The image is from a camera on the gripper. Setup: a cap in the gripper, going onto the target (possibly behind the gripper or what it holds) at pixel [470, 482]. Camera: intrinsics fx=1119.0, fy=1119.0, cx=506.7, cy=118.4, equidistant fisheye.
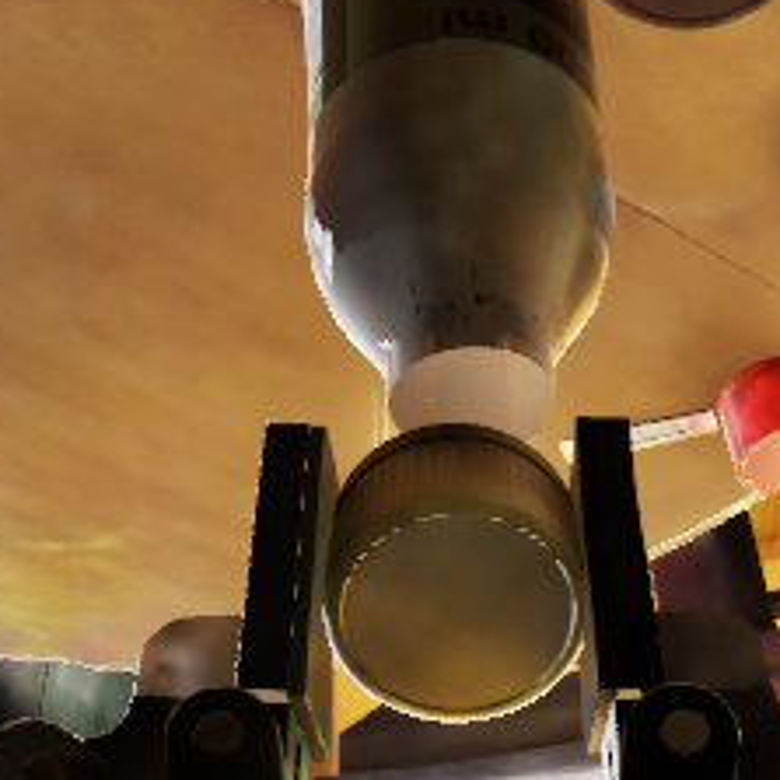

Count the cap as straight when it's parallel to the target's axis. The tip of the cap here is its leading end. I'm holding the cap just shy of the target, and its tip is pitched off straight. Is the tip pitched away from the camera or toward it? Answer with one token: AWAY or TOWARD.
AWAY
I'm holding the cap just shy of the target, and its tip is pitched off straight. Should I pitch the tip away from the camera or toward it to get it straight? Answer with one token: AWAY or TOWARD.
TOWARD
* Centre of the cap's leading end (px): [454, 537]
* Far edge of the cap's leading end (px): [460, 641]
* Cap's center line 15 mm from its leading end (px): [456, 594]
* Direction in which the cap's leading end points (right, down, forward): [-0.06, -0.11, 0.99]
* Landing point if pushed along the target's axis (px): [451, 484]
